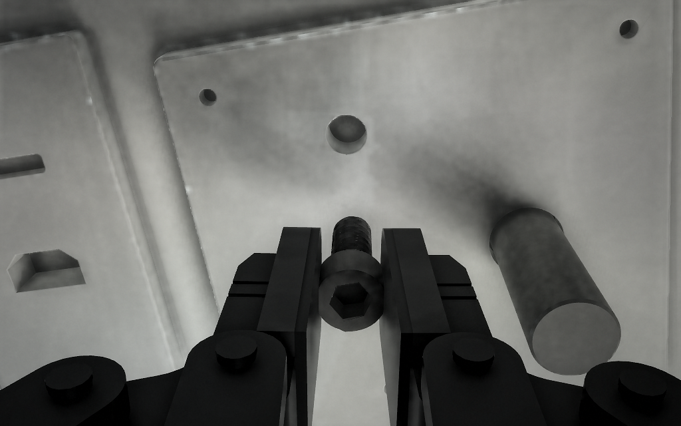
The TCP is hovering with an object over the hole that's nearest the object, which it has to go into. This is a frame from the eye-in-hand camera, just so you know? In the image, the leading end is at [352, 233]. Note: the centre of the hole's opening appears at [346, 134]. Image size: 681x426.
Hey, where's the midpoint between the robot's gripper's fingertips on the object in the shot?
[351, 292]

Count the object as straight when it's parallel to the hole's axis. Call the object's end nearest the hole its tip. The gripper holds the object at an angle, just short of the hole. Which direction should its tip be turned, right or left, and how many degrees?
Right, 2 degrees

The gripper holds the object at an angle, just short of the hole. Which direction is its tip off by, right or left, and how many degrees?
Left, 2 degrees

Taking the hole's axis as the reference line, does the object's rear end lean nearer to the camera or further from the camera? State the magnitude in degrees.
Further, 1°

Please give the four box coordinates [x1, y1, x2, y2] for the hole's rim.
[326, 115, 366, 153]

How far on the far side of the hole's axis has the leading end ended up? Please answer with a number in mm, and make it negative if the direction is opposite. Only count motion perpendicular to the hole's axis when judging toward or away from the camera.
17.5

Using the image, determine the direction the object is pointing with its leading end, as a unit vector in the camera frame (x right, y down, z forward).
[0.02, -0.39, 0.92]

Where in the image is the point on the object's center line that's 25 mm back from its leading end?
[350, 291]

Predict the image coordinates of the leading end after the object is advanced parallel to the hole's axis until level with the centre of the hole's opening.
[354, 208]
